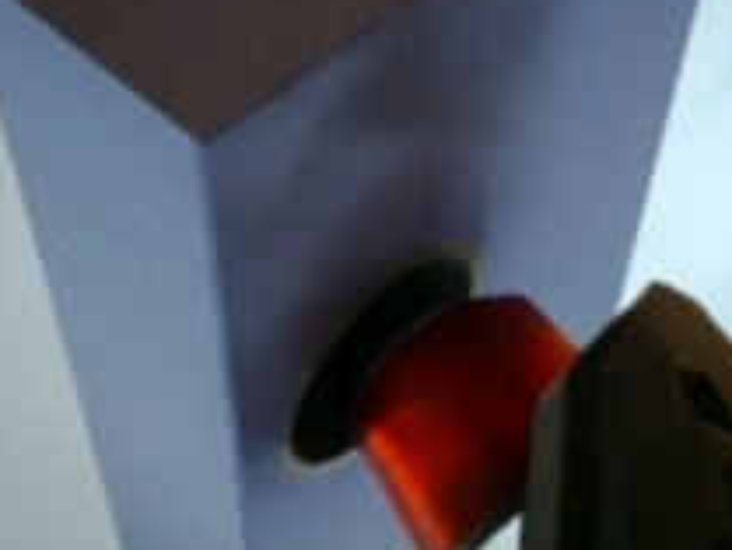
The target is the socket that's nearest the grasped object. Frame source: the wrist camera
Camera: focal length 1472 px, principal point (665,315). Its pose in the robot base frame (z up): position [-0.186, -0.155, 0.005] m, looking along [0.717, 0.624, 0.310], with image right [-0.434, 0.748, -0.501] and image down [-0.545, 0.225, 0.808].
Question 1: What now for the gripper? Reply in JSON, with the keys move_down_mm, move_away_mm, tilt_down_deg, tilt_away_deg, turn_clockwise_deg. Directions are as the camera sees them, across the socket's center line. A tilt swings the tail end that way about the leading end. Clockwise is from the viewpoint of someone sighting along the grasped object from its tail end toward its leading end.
{"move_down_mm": 3.9, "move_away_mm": -0.3, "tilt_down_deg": -13, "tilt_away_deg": 5, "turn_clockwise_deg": 0}
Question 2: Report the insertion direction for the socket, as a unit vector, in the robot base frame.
[0.82, -0.57, 0.00]
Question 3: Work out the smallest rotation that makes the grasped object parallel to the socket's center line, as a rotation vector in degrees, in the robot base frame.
[-6, -8, -10]
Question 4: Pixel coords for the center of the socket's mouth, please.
(385,361)
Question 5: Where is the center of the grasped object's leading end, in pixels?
(421,342)
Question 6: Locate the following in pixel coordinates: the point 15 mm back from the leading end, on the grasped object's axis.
(502,447)
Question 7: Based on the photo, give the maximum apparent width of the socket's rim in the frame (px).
261 px
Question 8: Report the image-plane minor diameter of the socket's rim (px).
93 px
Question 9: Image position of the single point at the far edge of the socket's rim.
(420,386)
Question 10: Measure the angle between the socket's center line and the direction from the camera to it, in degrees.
69°
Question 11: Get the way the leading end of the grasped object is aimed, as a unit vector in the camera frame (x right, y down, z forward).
[-0.61, -0.72, 0.34]
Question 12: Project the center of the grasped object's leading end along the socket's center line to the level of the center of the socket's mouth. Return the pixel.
(409,333)
